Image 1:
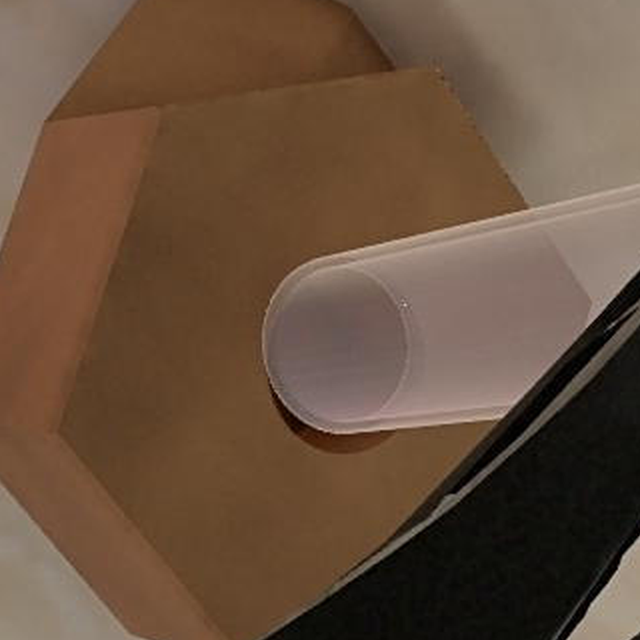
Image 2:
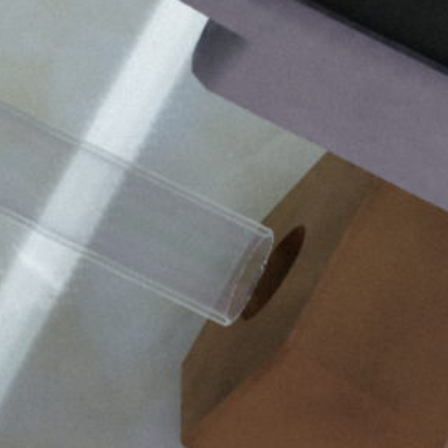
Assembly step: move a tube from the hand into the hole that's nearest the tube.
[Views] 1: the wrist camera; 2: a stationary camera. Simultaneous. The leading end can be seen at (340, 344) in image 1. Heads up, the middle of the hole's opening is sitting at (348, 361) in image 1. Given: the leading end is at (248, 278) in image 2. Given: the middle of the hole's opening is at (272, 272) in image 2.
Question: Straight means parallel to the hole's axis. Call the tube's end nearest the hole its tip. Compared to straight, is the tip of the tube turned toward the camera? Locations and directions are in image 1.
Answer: No
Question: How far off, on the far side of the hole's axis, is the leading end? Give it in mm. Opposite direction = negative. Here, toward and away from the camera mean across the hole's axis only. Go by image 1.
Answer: -3
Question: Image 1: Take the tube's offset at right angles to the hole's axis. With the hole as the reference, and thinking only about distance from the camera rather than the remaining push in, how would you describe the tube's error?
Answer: Closer to the camera than the target
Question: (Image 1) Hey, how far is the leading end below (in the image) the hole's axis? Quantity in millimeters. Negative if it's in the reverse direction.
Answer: -1
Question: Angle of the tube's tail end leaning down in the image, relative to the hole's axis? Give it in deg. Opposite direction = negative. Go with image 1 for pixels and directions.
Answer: -7
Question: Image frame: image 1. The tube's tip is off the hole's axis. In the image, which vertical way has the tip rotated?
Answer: Down
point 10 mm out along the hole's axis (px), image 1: (411, 366)
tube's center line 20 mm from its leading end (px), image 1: (470, 323)
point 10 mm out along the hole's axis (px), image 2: (214, 235)
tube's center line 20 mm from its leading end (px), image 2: (122, 216)
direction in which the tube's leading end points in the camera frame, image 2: [0.90, 0.44, 0.03]
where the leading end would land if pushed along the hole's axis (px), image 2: (265, 288)
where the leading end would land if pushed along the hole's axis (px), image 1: (323, 343)
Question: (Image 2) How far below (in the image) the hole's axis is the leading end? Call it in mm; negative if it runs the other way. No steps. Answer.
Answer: +3
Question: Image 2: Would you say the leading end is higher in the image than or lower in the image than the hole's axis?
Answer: lower
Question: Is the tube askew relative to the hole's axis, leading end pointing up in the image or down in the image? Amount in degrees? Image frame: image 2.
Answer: 7° up
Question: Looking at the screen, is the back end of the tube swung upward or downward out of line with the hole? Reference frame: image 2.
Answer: downward
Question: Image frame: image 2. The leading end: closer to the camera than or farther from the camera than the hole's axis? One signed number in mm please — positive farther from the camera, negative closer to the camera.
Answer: -2
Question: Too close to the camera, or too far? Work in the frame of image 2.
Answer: Too close.
